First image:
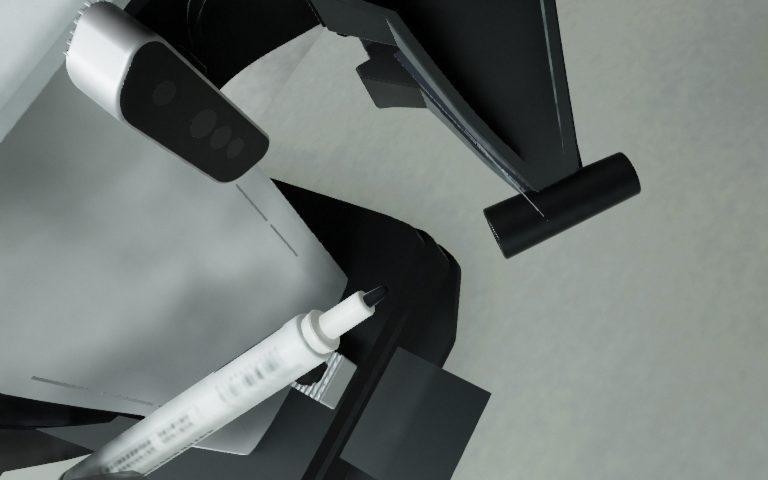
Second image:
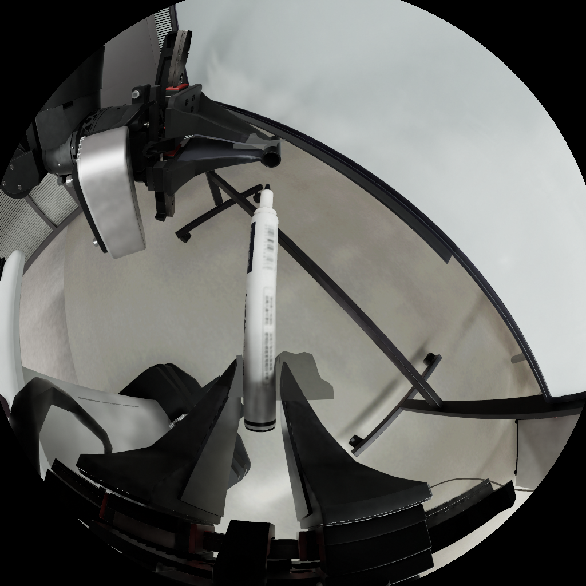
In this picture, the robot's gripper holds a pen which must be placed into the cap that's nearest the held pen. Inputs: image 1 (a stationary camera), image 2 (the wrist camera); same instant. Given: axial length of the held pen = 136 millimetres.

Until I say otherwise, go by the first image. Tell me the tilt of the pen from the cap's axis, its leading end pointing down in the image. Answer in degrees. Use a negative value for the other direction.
-8
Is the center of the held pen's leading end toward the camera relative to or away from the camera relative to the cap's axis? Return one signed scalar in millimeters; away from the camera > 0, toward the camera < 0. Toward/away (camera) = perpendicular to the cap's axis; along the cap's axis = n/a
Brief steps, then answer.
The first image: leading end at (388, 287), cap at (494, 234)
The second image: leading end at (267, 184), cap at (271, 159)
Let g be the gap along the axis, d the offset away from the first image's camera, and s the offset downward in the first image
s ≈ 0.9 mm
In the first image it looks 31.1 mm out along the axis: 1.0 g + 0.02 d = 31.1
In the second image it looks 15.7 mm out along the axis: 0.46 g + 0.81 d + 0.36 s = 15.7
Solving: g = 31.1 mm, d = 1.3 mm
Answer: 1.3
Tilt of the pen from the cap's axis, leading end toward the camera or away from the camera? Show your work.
If it were straight, the pen would be seen about 99° from end-on
It's seen about 112° from end-on
Its back end leans 112 - 99 = 13° away from the camera, so its leading end points toward the camera
Answer: toward
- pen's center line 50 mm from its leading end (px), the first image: (255, 374)
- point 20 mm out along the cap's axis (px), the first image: (424, 267)
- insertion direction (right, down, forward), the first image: [0.89, -0.43, -0.14]
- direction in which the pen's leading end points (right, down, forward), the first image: [0.78, -0.53, -0.34]
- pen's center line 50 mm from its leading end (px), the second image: (262, 257)
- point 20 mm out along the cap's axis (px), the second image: (269, 173)
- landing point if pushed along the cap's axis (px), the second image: (271, 161)
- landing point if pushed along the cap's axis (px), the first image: (495, 237)
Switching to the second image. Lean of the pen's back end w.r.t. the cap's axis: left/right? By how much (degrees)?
right, 2°
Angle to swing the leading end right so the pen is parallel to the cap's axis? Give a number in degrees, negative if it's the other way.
2
